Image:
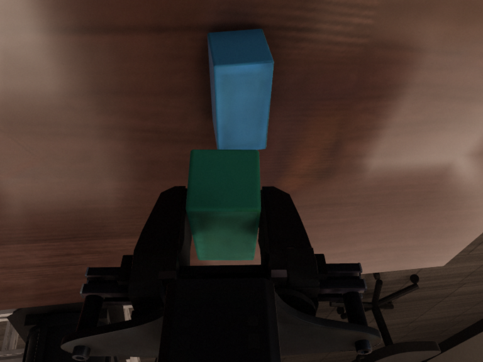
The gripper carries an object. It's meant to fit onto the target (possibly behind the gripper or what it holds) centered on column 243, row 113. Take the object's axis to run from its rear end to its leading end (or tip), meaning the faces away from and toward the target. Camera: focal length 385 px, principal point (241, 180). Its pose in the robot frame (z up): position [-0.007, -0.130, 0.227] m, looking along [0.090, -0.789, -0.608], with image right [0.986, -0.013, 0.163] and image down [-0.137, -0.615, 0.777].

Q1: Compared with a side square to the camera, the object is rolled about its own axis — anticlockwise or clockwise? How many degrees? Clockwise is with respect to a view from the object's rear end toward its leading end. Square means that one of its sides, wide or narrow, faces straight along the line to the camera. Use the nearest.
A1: 1° anticlockwise
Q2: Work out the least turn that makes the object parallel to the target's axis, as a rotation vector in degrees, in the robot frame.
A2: [-8, 9, 0]
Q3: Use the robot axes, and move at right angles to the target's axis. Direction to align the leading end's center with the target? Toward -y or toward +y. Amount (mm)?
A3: 12.6 mm +y
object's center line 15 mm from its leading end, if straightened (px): (230, 209)
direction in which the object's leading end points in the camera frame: [-0.01, -0.86, 0.50]
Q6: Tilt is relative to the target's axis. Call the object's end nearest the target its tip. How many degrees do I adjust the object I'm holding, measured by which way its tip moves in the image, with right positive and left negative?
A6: -10°
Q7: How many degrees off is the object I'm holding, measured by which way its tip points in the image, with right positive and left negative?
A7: 10°
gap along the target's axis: 34.8 mm
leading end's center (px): (225, 184)
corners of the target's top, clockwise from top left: (212, 65), (275, 60), (266, 149), (217, 155)
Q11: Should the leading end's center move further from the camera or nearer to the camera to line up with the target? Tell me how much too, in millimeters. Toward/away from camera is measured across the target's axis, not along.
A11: 10.8 mm nearer
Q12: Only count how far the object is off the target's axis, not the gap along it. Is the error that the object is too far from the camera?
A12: Yes
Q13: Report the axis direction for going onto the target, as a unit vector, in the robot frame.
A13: [0.00, 0.00, -1.00]
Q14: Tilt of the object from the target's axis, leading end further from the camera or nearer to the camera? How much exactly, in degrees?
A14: 7° nearer
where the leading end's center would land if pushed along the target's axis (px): (217, 133)
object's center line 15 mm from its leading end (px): (225, 212)
